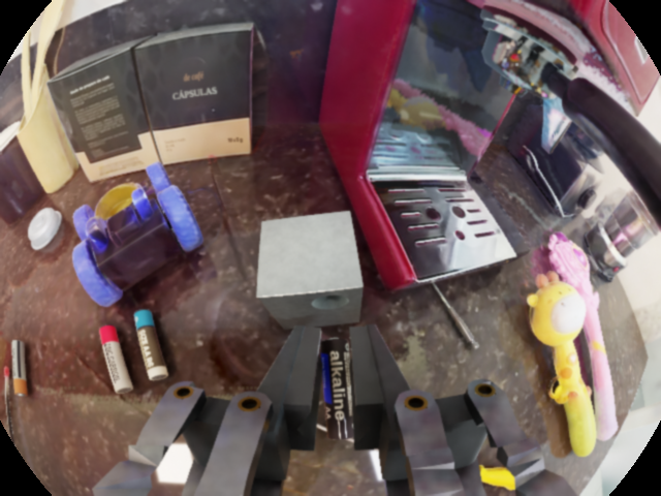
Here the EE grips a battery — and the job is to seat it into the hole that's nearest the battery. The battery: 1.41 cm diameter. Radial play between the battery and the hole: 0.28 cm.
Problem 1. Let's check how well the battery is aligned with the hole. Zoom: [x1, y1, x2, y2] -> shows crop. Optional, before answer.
[230, 260, 430, 460]
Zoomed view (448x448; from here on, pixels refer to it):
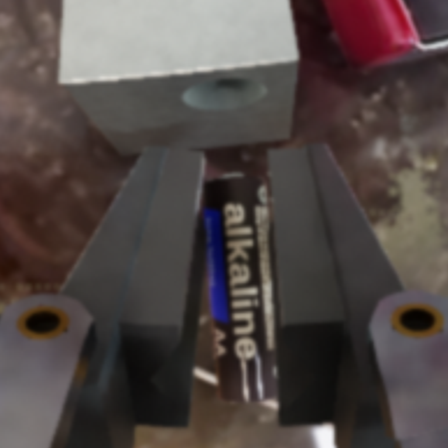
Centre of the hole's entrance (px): [224, 95]
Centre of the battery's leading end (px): [232, 175]
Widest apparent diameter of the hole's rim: 84 px
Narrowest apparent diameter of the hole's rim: 30 px
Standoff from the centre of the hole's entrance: 19.6 mm
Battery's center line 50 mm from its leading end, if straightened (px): [255, 398]
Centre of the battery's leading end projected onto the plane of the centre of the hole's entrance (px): [225, 94]
